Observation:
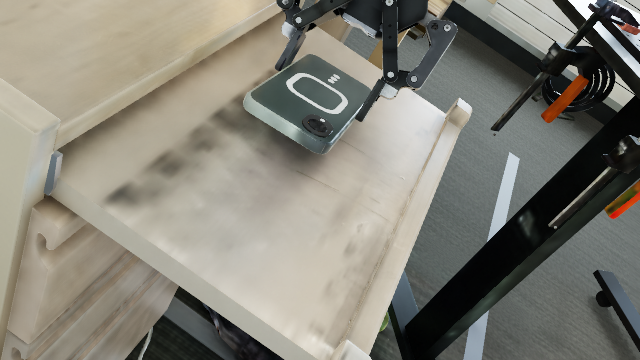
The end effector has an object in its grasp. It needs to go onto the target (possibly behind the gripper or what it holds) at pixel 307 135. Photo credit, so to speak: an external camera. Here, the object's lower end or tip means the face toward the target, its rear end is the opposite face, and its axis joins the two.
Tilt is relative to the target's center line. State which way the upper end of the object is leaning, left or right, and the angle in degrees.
Left, 3 degrees
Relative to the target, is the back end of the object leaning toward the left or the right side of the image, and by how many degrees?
Toward the left side, 3 degrees
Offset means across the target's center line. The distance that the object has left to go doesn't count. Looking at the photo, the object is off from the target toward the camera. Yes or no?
No
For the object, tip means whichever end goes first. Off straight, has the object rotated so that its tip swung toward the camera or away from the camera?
Toward the camera
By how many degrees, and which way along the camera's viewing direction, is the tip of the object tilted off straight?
7° toward the camera
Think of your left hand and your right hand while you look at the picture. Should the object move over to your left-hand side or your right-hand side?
It should move over to the right-hand side.
